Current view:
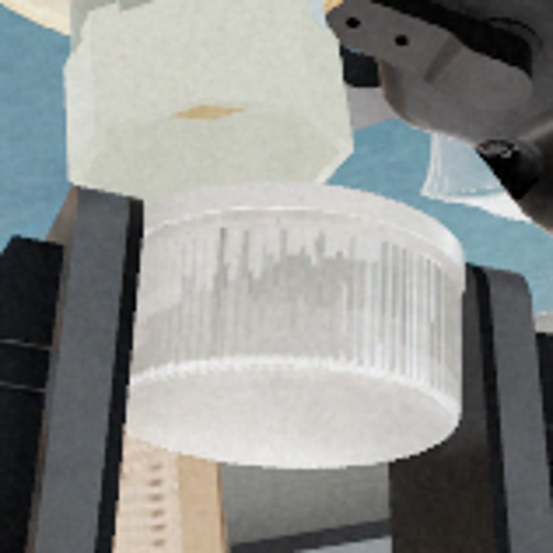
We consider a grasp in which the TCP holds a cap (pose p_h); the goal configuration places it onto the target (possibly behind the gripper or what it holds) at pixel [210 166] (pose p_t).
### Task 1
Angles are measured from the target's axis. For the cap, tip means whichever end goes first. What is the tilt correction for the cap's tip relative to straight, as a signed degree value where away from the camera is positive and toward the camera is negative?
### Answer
-3°
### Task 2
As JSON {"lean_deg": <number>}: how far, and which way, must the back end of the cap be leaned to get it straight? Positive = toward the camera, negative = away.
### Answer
{"lean_deg": -3}
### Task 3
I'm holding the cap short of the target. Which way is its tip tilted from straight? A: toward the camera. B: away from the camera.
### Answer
B
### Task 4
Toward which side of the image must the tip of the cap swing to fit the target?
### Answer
Left
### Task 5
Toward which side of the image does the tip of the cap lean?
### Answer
Right
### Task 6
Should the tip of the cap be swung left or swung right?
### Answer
It should be swung left.
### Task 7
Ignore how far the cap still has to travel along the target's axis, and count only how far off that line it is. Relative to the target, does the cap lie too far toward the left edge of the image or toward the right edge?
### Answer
It lies too far toward the right edge.
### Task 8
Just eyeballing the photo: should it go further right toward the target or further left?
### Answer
It should go further left.
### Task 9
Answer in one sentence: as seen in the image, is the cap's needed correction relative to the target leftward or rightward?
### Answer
Its needed correction is leftward.
